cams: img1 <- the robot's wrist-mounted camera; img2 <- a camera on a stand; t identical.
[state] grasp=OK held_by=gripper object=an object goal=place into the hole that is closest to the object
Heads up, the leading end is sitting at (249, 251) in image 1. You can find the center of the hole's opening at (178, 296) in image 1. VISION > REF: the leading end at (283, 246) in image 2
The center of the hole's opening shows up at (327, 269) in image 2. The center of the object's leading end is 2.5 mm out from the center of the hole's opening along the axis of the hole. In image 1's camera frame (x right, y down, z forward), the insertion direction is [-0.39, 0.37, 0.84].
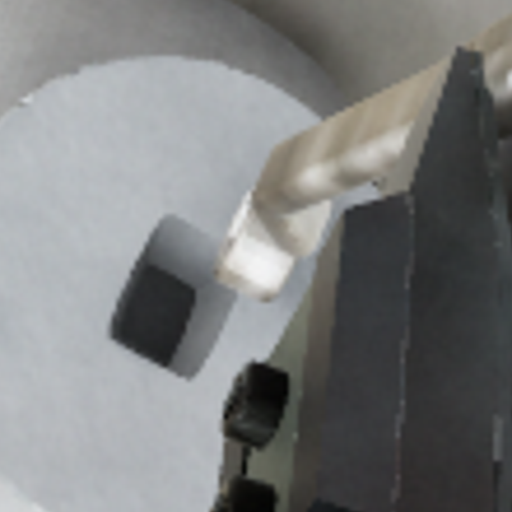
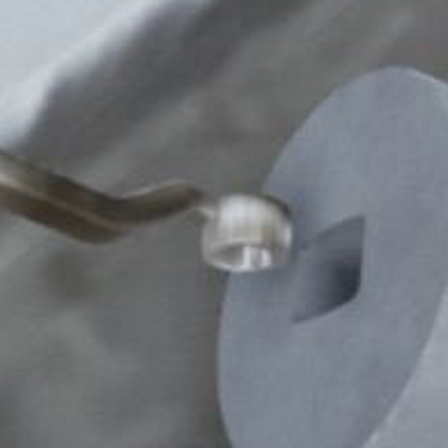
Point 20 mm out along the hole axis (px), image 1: (239, 257)
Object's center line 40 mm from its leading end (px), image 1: (377, 195)
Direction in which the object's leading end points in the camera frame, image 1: [-0.36, 0.30, 0.88]
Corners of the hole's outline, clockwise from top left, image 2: (299, 242), (366, 208), (358, 299), (289, 329)
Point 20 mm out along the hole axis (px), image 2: (185, 218)
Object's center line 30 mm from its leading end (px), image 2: (81, 161)
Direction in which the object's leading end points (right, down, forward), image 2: [0.82, 0.41, 0.41]
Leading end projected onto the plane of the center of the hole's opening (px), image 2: (299, 252)
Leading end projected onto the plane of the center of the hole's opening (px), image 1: (242, 256)
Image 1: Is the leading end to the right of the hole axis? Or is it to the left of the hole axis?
Right
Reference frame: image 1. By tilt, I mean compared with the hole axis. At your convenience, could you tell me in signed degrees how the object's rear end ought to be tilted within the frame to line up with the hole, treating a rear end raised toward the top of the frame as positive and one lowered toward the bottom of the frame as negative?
+5°
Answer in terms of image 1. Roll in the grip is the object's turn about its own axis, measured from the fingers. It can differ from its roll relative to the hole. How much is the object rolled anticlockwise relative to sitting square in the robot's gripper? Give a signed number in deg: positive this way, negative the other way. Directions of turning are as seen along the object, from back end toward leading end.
-6
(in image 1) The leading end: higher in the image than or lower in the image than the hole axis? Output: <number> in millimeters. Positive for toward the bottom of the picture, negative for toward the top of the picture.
-4.8
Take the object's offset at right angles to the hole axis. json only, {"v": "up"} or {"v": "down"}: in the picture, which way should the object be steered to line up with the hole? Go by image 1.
{"v": "down"}
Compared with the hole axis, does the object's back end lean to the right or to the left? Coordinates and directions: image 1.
Left
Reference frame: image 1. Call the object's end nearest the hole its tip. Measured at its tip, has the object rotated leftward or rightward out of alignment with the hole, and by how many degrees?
Rightward, 2°
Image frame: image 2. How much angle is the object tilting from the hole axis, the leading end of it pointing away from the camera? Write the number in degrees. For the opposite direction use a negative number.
4
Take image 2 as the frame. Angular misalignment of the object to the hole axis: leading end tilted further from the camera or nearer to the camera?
Further
